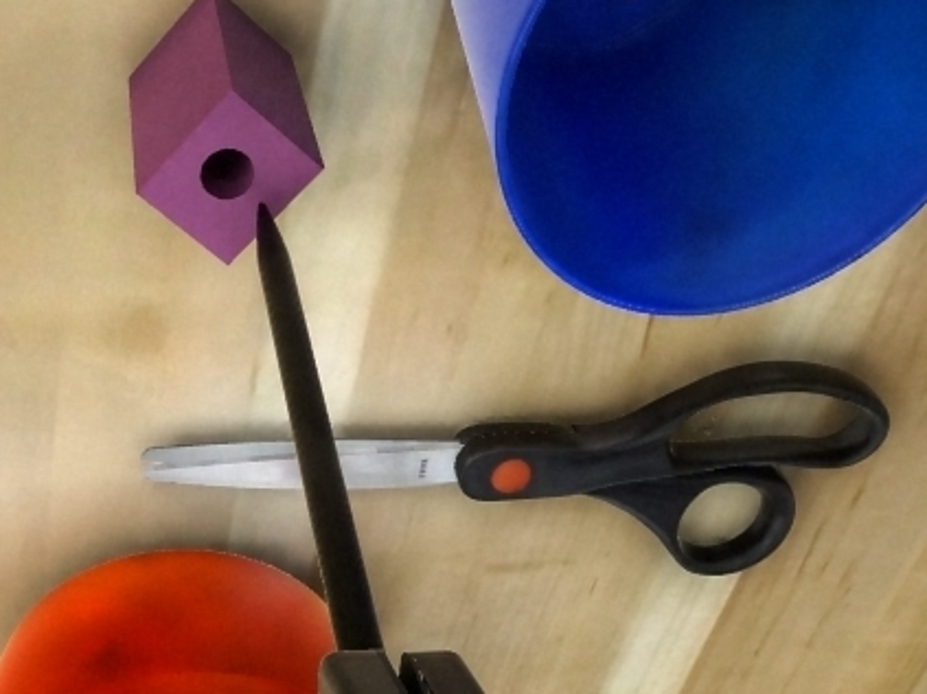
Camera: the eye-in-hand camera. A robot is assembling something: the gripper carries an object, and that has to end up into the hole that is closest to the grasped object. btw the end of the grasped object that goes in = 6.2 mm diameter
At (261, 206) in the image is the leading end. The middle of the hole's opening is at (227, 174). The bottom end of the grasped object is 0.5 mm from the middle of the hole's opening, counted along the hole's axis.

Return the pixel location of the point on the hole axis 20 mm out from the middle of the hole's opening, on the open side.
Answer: (235, 223)
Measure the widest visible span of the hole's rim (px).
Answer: 55
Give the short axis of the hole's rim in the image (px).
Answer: 50
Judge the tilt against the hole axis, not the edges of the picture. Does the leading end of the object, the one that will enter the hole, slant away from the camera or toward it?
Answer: toward
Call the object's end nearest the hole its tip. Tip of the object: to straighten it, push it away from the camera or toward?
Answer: Away
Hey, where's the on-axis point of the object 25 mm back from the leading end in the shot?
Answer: (276, 272)
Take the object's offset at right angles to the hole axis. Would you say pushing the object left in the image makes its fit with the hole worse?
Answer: No
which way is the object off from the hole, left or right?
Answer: right
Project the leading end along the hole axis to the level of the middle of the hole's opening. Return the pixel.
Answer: (261, 204)
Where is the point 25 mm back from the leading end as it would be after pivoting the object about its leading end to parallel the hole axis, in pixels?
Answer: (275, 269)
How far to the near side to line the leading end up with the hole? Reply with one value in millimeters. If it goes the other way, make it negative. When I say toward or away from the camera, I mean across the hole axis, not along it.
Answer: 7.8
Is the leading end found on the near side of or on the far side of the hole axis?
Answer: far side
